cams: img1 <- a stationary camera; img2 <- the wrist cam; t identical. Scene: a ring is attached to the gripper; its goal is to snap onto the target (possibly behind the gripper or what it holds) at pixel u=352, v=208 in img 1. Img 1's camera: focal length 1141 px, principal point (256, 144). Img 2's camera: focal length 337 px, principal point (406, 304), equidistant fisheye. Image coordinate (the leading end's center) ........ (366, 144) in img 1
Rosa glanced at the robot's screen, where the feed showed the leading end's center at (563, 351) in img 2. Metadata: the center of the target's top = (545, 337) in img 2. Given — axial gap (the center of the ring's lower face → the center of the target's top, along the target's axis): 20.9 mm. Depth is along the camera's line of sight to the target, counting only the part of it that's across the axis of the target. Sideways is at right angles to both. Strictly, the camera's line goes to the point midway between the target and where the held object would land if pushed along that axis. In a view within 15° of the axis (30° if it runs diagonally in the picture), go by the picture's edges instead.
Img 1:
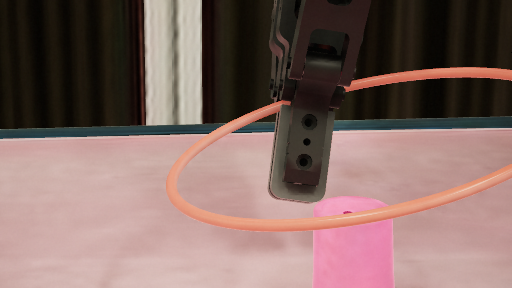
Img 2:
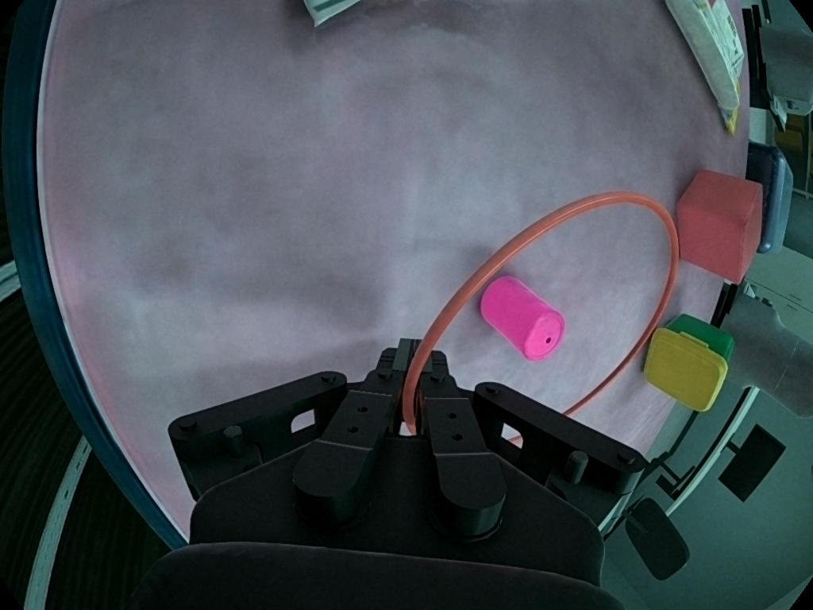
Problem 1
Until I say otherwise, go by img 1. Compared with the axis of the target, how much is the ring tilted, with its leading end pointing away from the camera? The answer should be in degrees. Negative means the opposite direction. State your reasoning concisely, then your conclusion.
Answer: If it were straight, the ring would be seen about 73° from end-on
It's seen about 71° from end-on
Its back end leans 73 - 71 = 2° towards the camera, so its leading end points away from the camera
So: 2
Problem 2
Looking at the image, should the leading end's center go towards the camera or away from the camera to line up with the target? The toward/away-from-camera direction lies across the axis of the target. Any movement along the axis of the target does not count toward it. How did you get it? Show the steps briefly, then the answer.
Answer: Img 1: leading end at (366, 144), target at (352, 208)
Img 2: leading end at (563, 351), target at (545, 337)
Let g be the gap along the axis, d the offset away from img 1's camera, and s the offset to the right in img 1
s ≈ 3.9 mm
In img 1 it looks 23.0 mm out along the axis: 0.94 g + 0.34 d = 23.0
In img 2 it looks 10.1 mm out along the axis: 0.79 g - 0.57 d - 0.23 s = 10.1
Solving: g = 20.9 mm, d = 9.7 mm
So: towards
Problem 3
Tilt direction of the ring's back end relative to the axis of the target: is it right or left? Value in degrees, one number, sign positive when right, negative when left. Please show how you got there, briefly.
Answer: Leading end at (366, 144)
10 mm back along its center line: (360, 117)
If it were straight, that would be at (367, 116)
The difference has a component of 6.5 px left
At about 2.86 px/mm, that's 6.5 / 2.86 = 2.3 mm
Its back end leans asin(2.3 / 10) = 13° that way, so its leading end points right
So: -13
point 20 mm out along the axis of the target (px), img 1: (354, 154)
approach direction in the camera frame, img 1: [-0.01, 0.96, 0.29]
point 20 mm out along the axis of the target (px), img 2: (572, 357)
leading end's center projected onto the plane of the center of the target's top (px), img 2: (534, 329)
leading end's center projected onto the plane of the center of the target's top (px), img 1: (364, 199)
